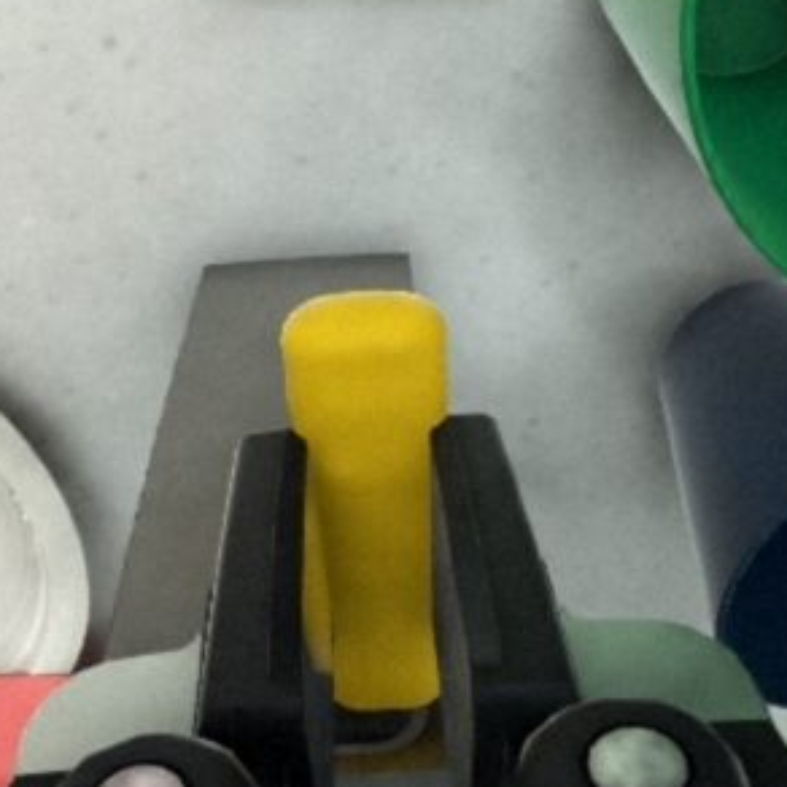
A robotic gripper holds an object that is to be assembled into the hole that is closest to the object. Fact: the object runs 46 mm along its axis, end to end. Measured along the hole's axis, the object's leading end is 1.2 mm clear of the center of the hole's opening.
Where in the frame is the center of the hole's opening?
(344, 703)
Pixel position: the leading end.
(387, 691)
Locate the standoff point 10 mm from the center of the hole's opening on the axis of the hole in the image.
(339, 645)
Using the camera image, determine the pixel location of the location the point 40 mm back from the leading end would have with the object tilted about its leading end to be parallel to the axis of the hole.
(378, 383)
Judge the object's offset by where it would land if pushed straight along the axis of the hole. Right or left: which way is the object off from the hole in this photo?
It's off to the right.
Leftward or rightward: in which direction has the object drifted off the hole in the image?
Rightward
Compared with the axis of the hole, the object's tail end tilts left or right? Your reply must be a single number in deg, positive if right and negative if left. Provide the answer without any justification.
-1
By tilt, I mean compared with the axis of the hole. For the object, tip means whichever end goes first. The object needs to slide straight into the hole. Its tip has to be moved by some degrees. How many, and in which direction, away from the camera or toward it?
6 degrees, away from the camera.
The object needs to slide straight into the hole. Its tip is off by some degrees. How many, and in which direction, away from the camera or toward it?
6 degrees, toward the camera.
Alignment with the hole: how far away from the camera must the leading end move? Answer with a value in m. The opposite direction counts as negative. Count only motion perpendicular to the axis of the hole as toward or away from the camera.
-0.0004
